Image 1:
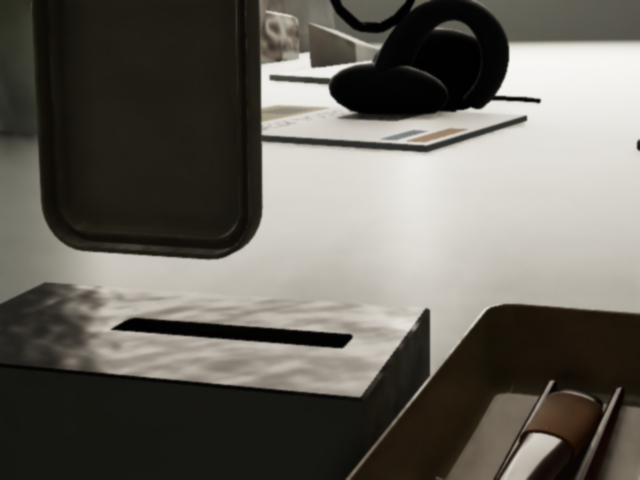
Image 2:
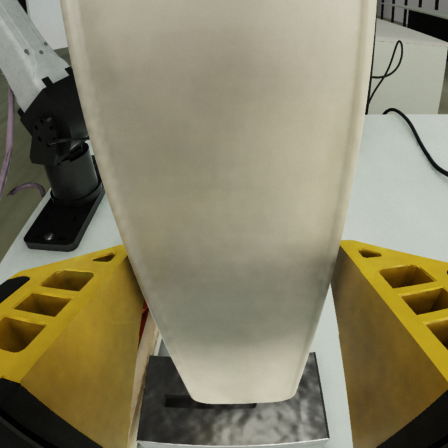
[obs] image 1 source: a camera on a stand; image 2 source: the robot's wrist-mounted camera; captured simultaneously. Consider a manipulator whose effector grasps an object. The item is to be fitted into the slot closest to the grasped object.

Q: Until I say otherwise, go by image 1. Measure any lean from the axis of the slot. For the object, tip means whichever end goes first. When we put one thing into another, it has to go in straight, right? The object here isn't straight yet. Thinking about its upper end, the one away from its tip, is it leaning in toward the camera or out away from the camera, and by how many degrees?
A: Out away from the camera, 3 degrees.
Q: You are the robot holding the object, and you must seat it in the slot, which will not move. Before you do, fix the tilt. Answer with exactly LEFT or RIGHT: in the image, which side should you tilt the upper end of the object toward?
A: LEFT
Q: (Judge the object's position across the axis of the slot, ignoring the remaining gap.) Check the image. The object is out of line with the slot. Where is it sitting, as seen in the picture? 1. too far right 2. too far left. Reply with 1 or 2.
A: 2
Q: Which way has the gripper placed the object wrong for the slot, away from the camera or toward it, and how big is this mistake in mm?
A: Away from the camera, 12.6 mm.
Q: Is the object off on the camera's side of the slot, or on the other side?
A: the other side
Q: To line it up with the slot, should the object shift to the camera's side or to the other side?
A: the camera's side
